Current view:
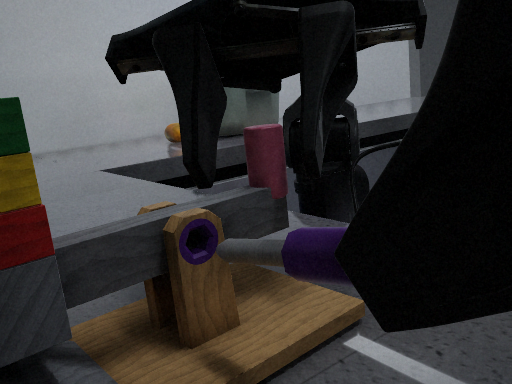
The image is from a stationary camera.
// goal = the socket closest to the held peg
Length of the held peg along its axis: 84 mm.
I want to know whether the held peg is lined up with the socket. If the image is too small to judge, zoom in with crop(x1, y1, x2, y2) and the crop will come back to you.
crop(180, 180, 330, 330)
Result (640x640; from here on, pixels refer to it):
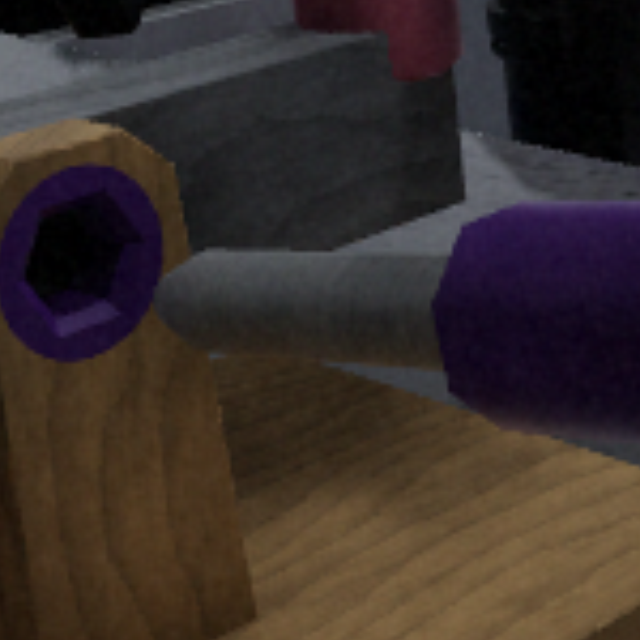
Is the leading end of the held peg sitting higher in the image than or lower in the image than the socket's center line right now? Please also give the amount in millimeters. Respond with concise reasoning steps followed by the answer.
Leading end at (172, 299), socket at (81, 262)
Gap along the axis ≈ 13.4 mm
Pushed straight in, it lands at (79, 269)
Its miss has a component of 6.7 px down in the image
Scale that way ≈ 11.83 px/mm
Offset = 6.7 / 11.83 = 0.6 mm
Answer: 0.6 mm lower
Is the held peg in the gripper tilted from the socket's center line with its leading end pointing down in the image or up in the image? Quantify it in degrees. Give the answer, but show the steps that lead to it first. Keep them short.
Leading end at (172, 299)
30 mm back along its center line: (438, 311)
If it were straight, that would be at (428, 382)
The difference has a component of 70.0 px up in the image
At about 14.64 px/mm, that's 70.0 / 14.64 = 4.8 mm
Its tail end leans asin(4.8 / 30) = 9° that way, so its leading end points down in the image
Answer: 9 deg down
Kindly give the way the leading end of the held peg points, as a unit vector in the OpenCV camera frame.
[-0.67, 0.06, 0.74]
